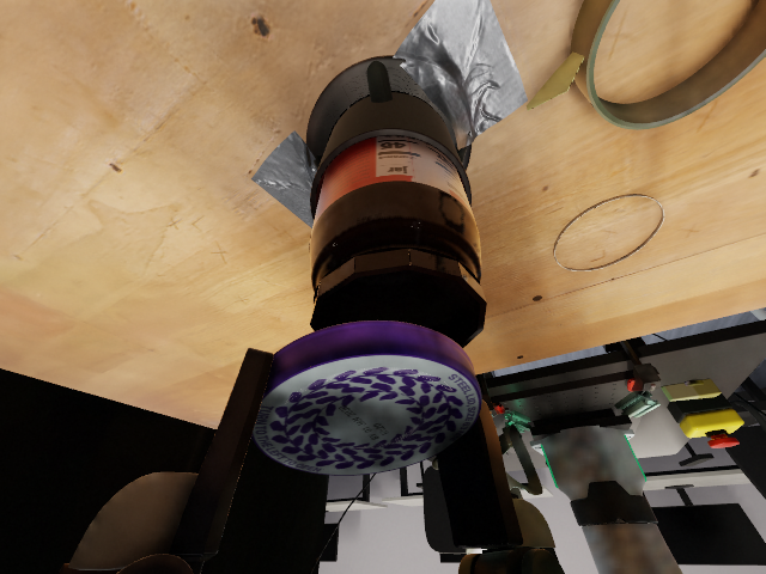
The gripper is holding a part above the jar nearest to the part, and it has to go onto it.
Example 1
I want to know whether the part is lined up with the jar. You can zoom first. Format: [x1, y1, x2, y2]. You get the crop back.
[170, 100, 600, 530]
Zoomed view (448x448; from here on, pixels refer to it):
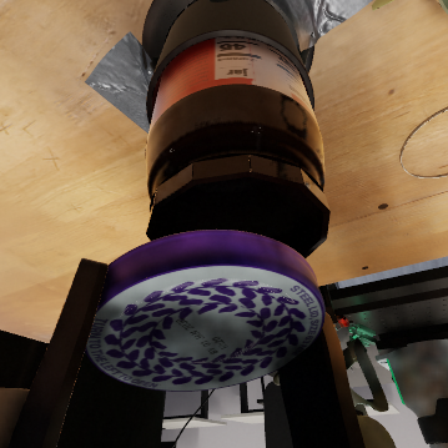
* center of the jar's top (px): (238, 237)
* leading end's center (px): (206, 311)
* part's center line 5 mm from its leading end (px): (207, 327)
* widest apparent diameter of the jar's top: 184 px
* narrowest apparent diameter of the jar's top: 105 px
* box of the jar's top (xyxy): [147, 171, 329, 278]
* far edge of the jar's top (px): (235, 278)
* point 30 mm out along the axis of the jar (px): (243, 332)
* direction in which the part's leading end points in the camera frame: [-0.12, -0.60, 0.79]
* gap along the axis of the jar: 0.0221 m
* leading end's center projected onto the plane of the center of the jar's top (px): (207, 246)

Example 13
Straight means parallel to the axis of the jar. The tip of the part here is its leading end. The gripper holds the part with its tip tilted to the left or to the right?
The tip is tilted to the left.

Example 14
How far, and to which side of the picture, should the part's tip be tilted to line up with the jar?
6° to the right

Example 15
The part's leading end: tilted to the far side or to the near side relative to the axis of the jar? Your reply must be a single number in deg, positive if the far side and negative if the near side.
11

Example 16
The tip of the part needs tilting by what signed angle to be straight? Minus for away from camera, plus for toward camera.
+11°

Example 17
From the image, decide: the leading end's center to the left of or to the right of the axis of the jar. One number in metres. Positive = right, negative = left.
-0.0104

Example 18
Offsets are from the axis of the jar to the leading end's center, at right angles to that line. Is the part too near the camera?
No

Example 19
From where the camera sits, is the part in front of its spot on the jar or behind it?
behind
